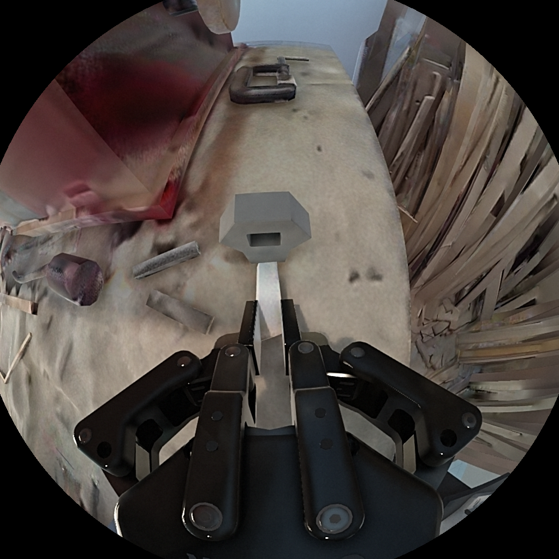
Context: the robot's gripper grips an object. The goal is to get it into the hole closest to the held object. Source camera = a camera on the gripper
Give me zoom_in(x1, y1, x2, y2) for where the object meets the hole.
zoom_in(190, 190, 330, 330)
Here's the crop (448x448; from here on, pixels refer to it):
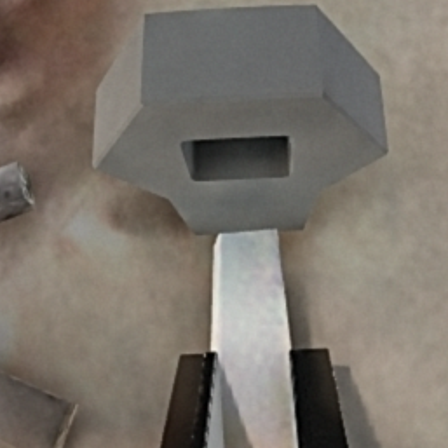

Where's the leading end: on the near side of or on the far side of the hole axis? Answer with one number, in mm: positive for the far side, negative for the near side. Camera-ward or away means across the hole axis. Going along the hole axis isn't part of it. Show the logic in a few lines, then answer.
Leading end at [244, 235], hole at [239, 160]
Gap along the axis ≈ 6.0 mm
Pushed straight in, it lands at [243, 205]
Its miss has a component of 45.5 px to the far side
Scale that way ≈ 2.02 px/mm
Offset = 45.5 / 2.02 = 22.5 mm
So: 22.5

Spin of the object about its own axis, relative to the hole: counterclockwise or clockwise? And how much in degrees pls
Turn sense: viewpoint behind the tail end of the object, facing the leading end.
10° clockwise

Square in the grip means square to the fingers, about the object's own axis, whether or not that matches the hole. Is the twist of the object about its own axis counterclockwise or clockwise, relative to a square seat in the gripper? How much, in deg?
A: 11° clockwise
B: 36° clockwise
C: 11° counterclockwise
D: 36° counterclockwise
A

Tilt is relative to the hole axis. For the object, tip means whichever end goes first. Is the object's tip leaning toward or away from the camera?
It's leaning toward the camera.

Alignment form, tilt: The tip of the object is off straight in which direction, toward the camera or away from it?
The tip is off straight by 2° toward the camera.

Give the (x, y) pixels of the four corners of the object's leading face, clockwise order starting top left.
[219, 227], [278, 227], [267, 243], [213, 243]

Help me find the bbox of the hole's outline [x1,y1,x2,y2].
[178, 135, 294, 182]

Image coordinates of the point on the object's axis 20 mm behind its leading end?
[249, 342]

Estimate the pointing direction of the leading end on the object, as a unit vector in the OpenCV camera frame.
[-0.06, -0.98, 0.17]

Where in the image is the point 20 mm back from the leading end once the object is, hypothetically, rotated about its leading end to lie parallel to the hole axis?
[248, 341]

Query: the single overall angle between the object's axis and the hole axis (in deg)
2
